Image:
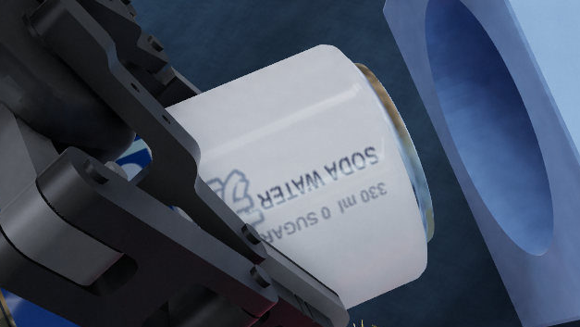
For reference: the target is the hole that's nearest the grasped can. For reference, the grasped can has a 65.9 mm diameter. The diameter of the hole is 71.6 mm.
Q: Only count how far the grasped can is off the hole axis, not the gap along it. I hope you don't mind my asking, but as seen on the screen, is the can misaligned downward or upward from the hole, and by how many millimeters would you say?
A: Upward, 2.9 mm

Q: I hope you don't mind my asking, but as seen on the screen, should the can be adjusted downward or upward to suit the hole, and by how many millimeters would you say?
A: Downward, 2.9 mm

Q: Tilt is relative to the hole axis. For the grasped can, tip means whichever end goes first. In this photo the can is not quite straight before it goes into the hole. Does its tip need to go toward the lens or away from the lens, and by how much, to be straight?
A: Toward the lens, 2°

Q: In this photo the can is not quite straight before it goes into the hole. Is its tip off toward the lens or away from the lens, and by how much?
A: Away from the lens, 2°

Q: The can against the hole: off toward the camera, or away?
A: away

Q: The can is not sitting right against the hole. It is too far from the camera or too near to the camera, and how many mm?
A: Too far from the camera, by 10.0 mm.
